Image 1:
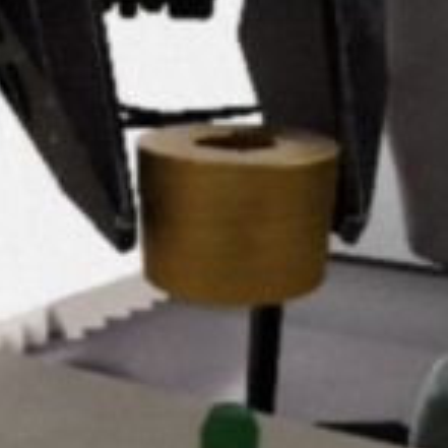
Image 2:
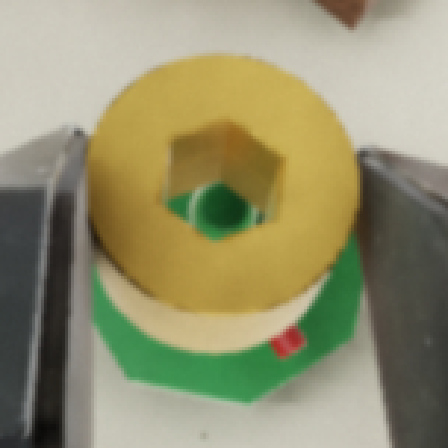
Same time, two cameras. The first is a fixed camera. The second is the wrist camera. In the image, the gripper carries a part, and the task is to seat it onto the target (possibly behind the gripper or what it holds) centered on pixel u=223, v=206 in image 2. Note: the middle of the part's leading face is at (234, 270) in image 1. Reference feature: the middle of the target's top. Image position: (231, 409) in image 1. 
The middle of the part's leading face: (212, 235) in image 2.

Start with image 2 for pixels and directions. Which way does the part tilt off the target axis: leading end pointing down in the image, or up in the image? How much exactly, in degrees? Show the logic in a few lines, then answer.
Leading end at (212, 235)
10 mm back along its center line: (217, 203)
If it were straight, that would be at (212, 215)
The difference has a component of 11.9 px up in the image
At about 9.97 px/mm, that's 11.9 / 9.97 = 1.2 mm
Its top leans asin(1.2 / 10) = 7° that way, so its leading end points down in the image
Answer: Down, 7°
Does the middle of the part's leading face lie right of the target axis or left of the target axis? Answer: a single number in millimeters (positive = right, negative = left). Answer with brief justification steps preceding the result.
Leading end at (212, 235), target at (223, 206)
Gap along the axis ≈ 18.2 mm
Pushed straight on, it lands at (211, 262)
Its miss has a component of 12.9 px left
Scale that way ≈ 7.97 px/mm
Offset = 12.9 / 7.97 = 1.6 mm
Answer: -1.6
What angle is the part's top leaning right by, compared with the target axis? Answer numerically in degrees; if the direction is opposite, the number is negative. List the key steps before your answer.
Leading end at (212, 235)
10 mm back along its center line: (217, 203)
If it were straight, that would be at (212, 215)
The difference has a component of 5.5 px right
At about 10.13 px/mm, that's 5.5 / 10.13 = 0.5 mm
Its top leans asin(0.5 / 10) = 3° that way, so its leading end points left
Answer: 3
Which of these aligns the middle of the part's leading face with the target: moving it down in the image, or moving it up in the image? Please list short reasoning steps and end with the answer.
Leading end at (212, 235), target at (223, 206)
Gap along the axis ≈ 18.2 mm
Pushed straight on, it lands at (211, 262)
Its miss has a component of 55.9 px down in the image
Scale that way ≈ 7.88 px/mm
Offset = 55.9 / 7.88 = 7.1 mm
Answer: Up
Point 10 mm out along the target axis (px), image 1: (234, 343)
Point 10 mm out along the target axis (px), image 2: (224, 188)
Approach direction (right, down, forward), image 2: [0.09, 0.25, 0.97]
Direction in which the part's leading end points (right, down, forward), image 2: [0.03, 0.36, 0.93]
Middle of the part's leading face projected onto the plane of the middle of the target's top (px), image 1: (228, 390)
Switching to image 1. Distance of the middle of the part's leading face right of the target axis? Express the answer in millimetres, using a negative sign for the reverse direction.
-0.5
